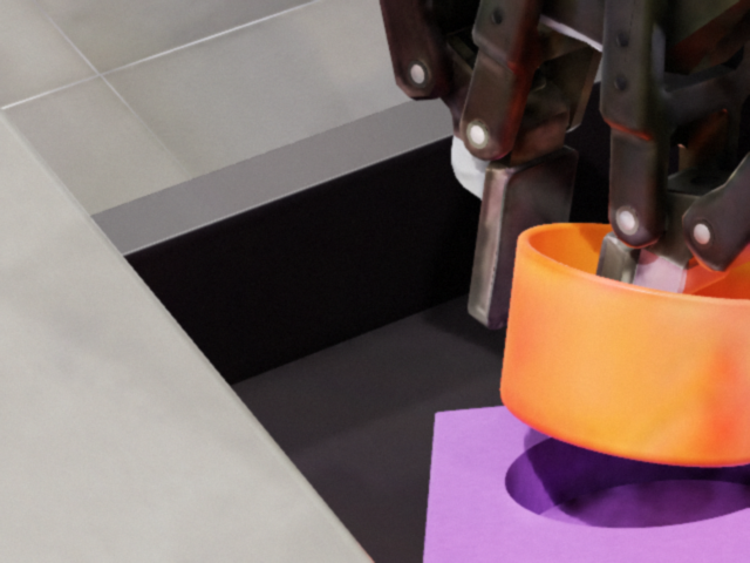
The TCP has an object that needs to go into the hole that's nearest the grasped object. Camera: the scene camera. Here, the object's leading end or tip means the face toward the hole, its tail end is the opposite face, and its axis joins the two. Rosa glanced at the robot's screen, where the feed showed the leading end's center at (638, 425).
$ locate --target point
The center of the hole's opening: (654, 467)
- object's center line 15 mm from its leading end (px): (651, 353)
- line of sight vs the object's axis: 75°
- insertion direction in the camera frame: [0.12, 0.94, 0.31]
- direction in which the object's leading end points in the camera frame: [-0.15, 0.96, 0.23]
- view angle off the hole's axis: 68°
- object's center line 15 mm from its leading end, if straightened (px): (632, 355)
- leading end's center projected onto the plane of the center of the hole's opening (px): (642, 460)
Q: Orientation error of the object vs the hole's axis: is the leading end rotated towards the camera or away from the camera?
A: towards
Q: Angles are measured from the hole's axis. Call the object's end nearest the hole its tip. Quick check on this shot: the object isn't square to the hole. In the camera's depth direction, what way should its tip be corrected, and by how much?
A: Away from the camera, 6°
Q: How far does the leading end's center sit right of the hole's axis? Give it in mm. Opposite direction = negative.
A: -2.3
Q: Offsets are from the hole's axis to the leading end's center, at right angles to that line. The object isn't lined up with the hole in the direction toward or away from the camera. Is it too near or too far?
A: Too far
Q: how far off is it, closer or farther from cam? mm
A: farther, 4.2 mm
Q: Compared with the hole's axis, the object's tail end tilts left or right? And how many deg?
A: 15° right
